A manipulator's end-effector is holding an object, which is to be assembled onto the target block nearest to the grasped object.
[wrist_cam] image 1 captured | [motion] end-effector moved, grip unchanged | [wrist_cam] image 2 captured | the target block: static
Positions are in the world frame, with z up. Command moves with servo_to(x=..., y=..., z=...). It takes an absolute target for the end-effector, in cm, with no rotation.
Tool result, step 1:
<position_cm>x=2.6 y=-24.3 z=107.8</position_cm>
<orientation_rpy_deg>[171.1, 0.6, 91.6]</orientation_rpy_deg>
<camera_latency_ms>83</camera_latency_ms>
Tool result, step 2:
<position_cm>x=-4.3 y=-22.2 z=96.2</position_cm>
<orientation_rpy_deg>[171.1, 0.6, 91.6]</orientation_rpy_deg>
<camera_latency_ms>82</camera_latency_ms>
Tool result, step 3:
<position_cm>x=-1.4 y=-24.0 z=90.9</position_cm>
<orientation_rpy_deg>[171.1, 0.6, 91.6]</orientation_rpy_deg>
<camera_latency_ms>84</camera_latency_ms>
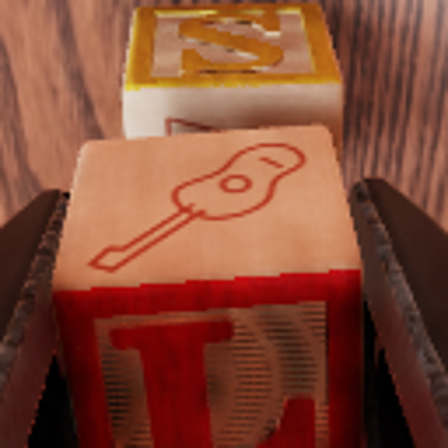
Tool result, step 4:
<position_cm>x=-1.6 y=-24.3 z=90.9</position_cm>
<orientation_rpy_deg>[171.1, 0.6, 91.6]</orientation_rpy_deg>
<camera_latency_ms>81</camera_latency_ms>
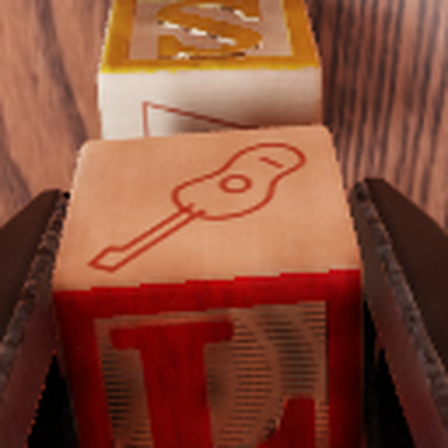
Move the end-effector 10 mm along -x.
servo_to(x=-2.6, y=-24.3, z=90.9)
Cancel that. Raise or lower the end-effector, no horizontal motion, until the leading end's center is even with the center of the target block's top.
servo_to(x=-1.6, y=-24.3, z=89.6)
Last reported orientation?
[171.1, 0.6, 91.6]
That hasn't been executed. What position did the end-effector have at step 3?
x=-1.4 y=-24.0 z=90.9
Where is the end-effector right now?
x=-1.6 y=-24.3 z=90.9
